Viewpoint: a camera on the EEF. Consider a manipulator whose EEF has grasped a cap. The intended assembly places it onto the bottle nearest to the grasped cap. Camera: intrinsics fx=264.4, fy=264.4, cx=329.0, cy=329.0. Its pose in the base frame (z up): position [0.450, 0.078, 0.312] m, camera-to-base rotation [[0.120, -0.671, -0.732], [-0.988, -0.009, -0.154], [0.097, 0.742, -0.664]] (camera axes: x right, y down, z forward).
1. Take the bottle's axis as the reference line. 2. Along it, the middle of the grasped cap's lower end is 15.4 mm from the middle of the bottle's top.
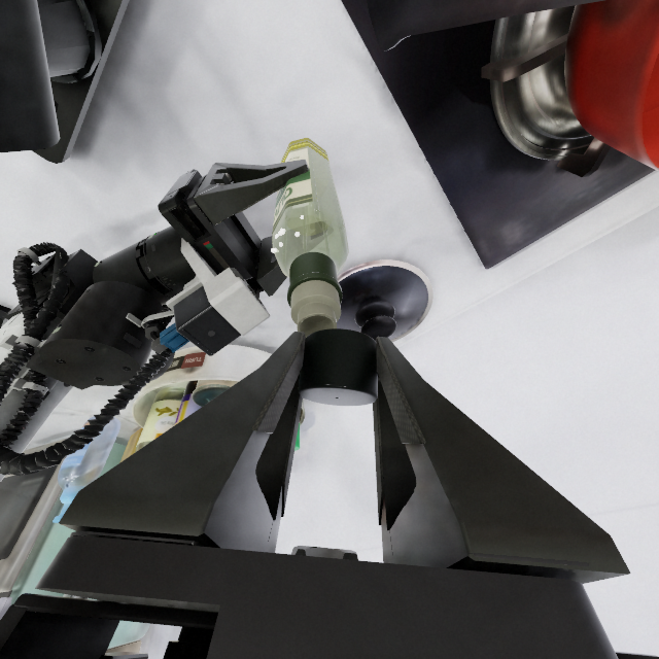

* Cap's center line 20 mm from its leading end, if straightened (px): (347, 387)

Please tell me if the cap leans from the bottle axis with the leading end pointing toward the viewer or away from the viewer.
Toward

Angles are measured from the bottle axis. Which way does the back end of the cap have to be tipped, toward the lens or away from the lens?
Toward the lens

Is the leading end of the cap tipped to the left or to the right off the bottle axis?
Right

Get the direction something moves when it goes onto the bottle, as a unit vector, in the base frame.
[0.00, 0.00, -1.00]

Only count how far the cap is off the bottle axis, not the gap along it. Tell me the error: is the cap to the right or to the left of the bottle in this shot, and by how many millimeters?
To the right, 9 millimeters

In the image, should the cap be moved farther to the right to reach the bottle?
No
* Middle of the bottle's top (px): (317, 328)

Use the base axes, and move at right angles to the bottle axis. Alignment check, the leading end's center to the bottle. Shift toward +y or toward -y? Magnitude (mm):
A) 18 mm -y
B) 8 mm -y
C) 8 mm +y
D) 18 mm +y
C
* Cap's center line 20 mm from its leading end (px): (337, 392)

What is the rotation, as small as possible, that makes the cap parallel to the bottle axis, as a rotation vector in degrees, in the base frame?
[8, 16, 0]

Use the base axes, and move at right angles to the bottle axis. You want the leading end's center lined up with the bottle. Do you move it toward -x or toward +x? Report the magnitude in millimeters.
-x, 6 mm
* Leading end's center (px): (340, 345)

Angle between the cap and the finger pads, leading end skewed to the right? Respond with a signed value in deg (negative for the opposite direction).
0.6
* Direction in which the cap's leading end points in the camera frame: [0.08, -0.89, 0.46]

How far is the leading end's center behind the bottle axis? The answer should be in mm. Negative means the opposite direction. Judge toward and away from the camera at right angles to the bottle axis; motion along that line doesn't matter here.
-5
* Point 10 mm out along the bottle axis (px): (318, 344)
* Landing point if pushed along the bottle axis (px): (336, 318)
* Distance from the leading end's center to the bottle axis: 10 mm
